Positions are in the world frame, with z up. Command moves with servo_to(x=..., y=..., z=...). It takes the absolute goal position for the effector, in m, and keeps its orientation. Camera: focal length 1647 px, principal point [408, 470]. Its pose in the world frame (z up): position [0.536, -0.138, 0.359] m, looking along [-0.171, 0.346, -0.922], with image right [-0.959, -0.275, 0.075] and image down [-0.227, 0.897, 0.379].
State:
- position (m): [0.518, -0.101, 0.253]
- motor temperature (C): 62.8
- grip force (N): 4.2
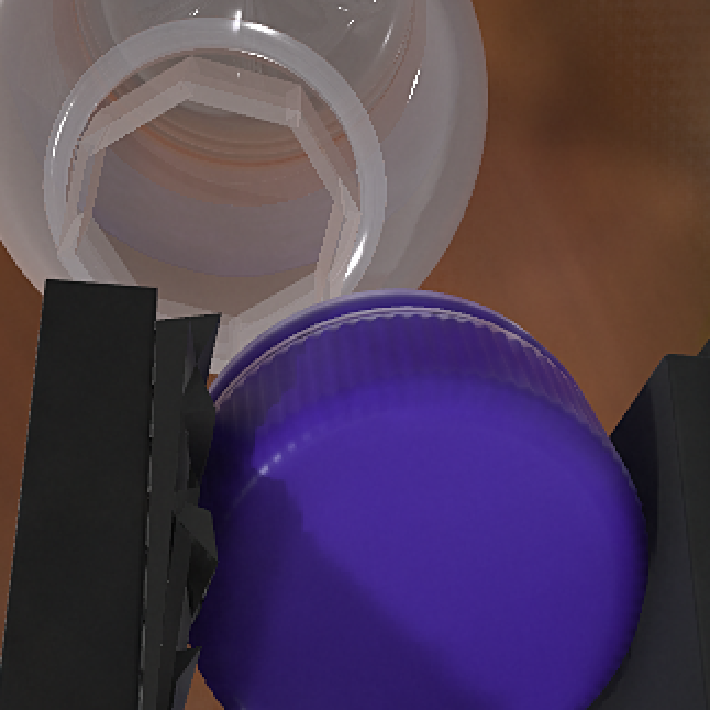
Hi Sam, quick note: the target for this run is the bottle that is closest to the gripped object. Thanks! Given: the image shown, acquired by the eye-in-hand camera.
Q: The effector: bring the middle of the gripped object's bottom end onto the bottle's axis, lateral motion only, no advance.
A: servo_to(x=0.534, y=-0.109, z=0.253)
